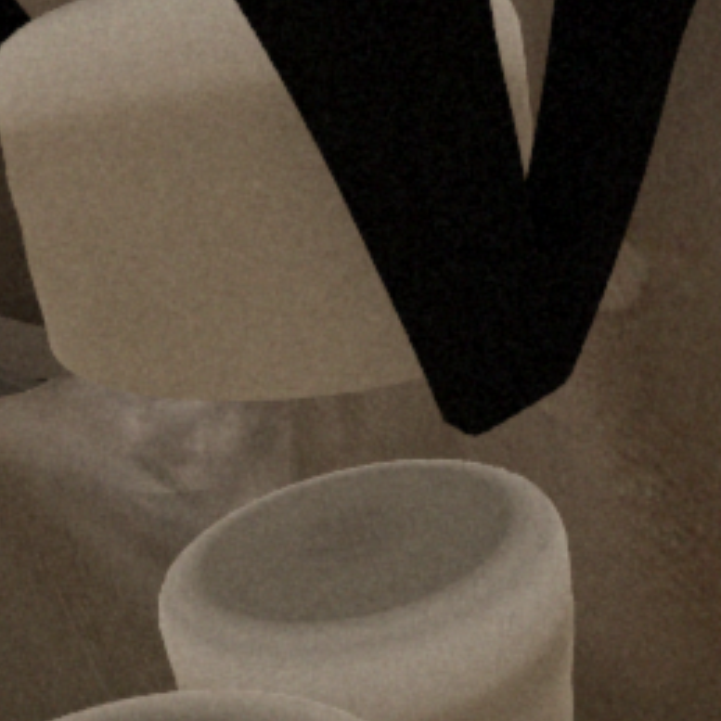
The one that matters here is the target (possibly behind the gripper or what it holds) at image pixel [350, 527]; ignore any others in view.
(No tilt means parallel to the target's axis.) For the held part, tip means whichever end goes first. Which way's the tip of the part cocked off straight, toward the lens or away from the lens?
Away

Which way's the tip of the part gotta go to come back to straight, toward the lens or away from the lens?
Toward

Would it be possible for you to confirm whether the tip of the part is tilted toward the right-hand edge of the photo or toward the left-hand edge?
It is tilted toward the left-hand edge.

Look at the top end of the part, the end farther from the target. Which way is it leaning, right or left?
Right

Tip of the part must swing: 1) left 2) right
2
